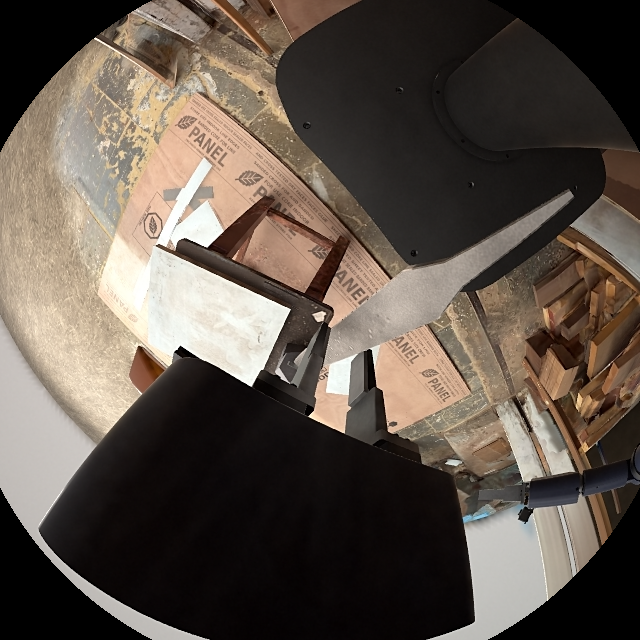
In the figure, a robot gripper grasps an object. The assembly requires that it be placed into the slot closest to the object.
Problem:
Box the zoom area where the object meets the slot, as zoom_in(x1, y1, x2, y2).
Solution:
zoom_in(230, 300, 330, 400)
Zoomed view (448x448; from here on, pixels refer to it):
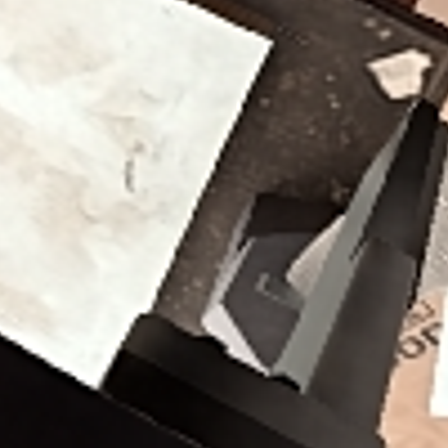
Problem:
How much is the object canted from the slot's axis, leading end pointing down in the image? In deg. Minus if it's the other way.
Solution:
-2
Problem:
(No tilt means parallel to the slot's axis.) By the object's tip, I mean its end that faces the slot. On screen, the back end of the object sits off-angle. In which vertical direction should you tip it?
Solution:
Up
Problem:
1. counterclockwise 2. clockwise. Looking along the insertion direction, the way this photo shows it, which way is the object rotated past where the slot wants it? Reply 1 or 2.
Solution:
2
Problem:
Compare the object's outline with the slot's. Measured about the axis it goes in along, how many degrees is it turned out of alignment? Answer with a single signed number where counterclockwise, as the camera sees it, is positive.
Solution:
-25 degrees
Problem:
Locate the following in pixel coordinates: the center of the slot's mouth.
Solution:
(298, 300)
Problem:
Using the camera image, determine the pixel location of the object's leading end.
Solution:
(306, 297)
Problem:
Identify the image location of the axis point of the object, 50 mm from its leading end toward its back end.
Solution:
(344, 275)
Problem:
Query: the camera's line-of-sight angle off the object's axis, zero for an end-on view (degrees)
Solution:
14 degrees
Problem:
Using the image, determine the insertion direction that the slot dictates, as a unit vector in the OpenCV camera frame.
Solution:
[-0.29, 0.33, 0.90]
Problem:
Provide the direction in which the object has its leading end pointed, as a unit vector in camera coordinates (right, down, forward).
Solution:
[-0.29, 0.30, 0.91]
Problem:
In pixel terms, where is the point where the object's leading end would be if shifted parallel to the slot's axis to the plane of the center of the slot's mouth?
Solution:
(299, 302)
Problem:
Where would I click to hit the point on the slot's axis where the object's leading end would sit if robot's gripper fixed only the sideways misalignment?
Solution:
(304, 295)
